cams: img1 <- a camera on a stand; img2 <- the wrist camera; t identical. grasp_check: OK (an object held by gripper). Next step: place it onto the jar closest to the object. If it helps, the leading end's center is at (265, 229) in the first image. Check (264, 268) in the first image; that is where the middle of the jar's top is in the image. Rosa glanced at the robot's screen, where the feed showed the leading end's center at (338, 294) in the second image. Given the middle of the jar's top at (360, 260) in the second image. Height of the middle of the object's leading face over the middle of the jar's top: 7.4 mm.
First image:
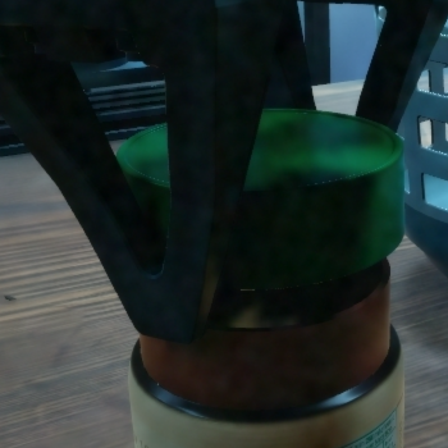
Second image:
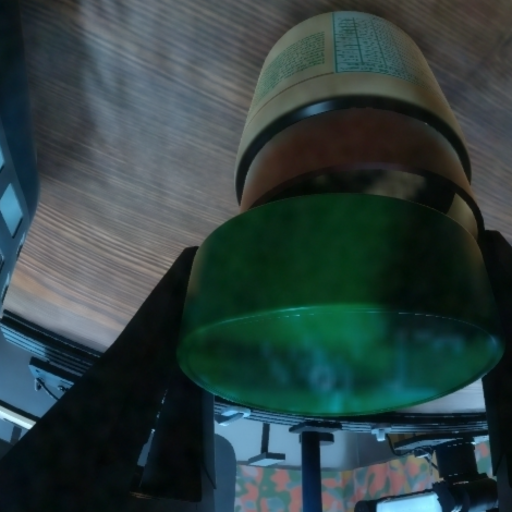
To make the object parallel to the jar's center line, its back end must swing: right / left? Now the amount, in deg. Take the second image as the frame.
right, 1°
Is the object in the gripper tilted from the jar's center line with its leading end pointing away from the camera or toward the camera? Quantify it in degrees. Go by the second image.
0°
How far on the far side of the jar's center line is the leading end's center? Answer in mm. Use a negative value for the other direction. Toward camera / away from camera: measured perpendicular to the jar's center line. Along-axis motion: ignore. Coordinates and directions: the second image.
2.9
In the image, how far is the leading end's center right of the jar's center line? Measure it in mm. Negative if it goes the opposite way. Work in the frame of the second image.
-5.7
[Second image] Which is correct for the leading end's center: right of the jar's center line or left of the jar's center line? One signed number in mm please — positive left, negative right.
5.7
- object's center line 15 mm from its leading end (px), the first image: (262, 168)
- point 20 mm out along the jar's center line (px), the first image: (260, 188)
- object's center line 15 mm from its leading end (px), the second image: (341, 355)
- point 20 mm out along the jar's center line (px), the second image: (368, 337)
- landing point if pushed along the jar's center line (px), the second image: (337, 268)
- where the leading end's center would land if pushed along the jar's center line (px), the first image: (267, 257)
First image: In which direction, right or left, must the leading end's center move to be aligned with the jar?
left
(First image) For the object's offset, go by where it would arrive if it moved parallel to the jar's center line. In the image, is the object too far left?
No
